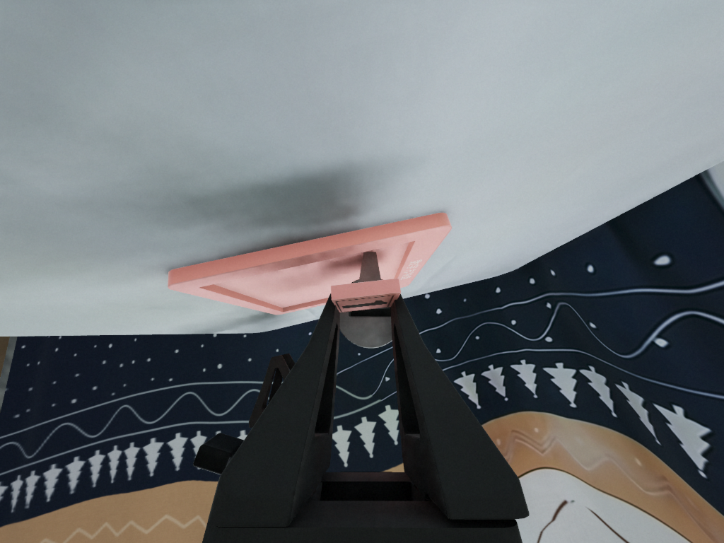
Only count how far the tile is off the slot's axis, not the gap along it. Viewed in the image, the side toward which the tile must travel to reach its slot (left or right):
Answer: Right

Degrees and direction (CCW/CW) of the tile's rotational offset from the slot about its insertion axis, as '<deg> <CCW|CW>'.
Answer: 6 CCW

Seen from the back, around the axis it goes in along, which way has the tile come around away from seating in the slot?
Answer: Counterclockwise

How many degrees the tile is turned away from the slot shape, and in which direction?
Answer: 6° counterclockwise

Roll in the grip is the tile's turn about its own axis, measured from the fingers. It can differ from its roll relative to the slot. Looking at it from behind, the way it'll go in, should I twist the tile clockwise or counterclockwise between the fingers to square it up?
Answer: clockwise

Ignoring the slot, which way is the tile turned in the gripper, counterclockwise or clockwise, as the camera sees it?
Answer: It's turned counterclockwise in the gripper.

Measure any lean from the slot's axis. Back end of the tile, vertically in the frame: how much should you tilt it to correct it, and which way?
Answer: 4°, down

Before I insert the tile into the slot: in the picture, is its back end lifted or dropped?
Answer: Lifted
